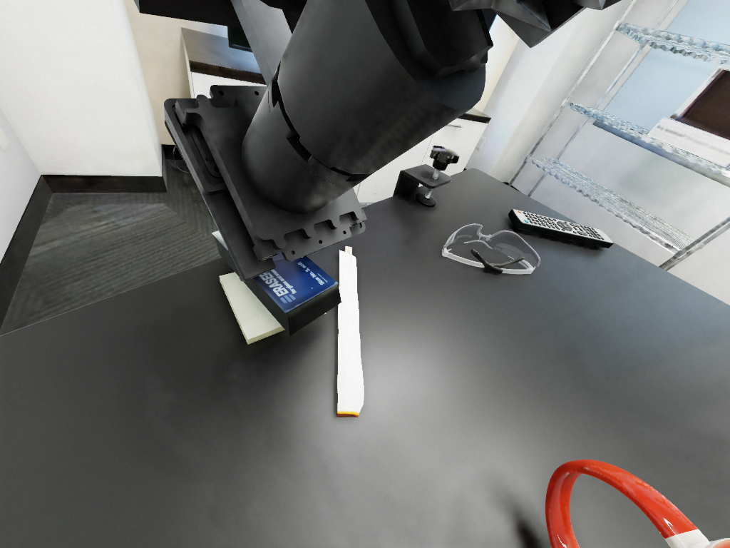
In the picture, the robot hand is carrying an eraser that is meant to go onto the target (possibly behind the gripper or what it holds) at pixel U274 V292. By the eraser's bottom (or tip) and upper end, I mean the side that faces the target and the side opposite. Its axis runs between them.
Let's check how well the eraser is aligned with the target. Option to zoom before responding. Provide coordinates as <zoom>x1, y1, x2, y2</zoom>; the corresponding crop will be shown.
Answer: <zoom>220, 230, 410, 420</zoom>
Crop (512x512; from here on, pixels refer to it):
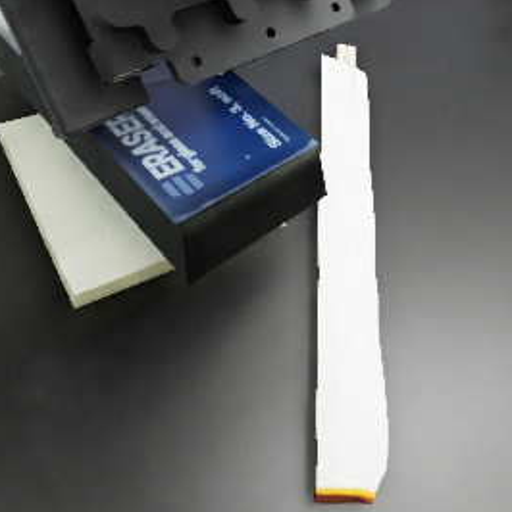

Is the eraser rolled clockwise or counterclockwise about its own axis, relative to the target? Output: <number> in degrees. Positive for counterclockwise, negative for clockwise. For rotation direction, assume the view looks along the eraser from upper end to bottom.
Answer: +9

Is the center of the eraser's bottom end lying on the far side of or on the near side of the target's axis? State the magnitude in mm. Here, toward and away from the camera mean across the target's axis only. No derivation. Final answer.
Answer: far side, 4.2 mm

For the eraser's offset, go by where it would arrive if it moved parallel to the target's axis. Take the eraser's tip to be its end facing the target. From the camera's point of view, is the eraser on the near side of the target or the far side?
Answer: The far side.

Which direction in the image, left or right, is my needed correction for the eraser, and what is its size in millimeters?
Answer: Left, 2.9 mm

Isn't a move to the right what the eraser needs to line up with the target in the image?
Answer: No

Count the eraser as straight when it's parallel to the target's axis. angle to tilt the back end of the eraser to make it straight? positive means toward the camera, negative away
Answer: +4°

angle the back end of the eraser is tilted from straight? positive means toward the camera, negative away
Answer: -4°

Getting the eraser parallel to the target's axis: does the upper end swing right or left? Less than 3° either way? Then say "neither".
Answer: right

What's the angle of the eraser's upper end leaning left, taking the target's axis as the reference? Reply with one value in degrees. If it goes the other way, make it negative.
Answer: +7

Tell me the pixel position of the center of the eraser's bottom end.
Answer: [153, 128]

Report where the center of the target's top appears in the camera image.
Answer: [145, 168]

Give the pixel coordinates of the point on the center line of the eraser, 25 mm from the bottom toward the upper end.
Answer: [144, 73]

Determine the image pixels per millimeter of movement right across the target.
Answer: 2.9

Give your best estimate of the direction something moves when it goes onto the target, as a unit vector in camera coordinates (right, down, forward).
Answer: [-0.23, 0.69, 0.69]

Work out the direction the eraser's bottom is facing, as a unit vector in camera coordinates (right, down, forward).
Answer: [-0.10, 0.73, 0.68]

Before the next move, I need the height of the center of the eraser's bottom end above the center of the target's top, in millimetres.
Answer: 16.8 mm

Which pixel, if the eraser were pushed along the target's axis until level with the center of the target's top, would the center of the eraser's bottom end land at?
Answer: [153, 159]

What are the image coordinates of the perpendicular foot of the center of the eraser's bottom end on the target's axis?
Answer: [145, 137]

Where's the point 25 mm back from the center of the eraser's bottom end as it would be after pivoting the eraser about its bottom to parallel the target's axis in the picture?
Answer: [154, 76]
